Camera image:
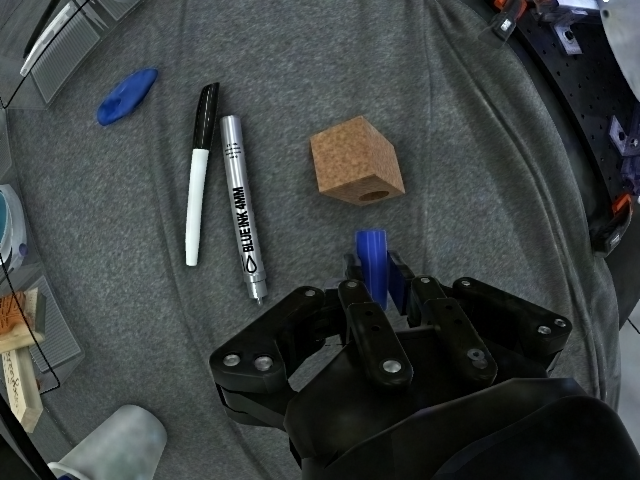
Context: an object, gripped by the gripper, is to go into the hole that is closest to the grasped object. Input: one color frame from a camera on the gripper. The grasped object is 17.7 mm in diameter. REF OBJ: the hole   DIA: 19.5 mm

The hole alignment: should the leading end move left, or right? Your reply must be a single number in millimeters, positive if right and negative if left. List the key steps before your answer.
Leading end at [370, 230], hole at [373, 196]
Gap along the axis ≈ 21.6 mm
Pushed straight in, it lands at [363, 194]
Its miss has a component of 10.1 px left
Scale that way ≈ 1.66 px/mm
Offset = 10.1 / 1.66 = 6.1 mm
So: 6.1
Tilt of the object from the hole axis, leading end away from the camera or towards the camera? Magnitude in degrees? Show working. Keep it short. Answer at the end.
If it were straight, the object would be seen about 82° from end-on
It's seen about 90° from end-on
Its rear end leans 90 - 82 = 8° away from the camera, so its leading end points towards the camera
So: towards, 8°
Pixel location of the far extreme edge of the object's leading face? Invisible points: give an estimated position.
[370, 230]
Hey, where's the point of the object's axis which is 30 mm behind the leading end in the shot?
[372, 282]
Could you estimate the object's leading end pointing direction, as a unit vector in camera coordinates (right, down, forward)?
[-0.05, -1.00, -0.02]
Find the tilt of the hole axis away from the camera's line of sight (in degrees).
75°
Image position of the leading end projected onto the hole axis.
[380, 230]
